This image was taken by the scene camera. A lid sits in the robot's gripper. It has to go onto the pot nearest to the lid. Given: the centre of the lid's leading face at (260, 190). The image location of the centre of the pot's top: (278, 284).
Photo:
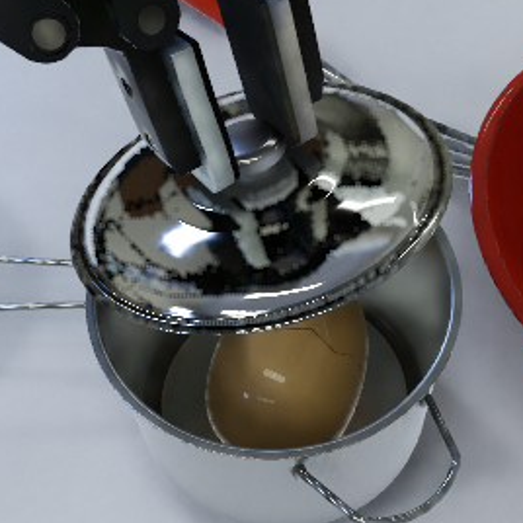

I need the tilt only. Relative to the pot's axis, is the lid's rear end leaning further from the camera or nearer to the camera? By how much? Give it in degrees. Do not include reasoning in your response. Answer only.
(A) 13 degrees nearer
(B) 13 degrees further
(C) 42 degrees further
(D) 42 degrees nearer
B

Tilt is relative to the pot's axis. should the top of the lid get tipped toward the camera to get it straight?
yes

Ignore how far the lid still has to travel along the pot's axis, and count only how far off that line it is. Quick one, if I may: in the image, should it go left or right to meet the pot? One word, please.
right

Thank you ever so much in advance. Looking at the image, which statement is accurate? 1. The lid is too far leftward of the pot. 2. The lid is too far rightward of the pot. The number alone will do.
1

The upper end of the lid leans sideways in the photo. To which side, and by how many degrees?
Left, 10°

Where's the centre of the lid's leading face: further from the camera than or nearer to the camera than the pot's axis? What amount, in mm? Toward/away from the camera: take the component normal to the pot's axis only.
15.8 mm further

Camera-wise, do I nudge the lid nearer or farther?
nearer

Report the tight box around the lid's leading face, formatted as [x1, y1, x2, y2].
[69, 82, 452, 334]

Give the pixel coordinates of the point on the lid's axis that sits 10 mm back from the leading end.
(250, 157)

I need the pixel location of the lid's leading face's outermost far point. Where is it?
(260, 86)

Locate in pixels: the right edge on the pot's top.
(461, 271)

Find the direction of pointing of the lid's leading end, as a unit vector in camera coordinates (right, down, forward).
[0.13, 0.67, 0.73]

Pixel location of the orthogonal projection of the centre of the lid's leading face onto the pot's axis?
(275, 241)

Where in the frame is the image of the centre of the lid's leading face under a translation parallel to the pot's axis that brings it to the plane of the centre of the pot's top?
(264, 234)
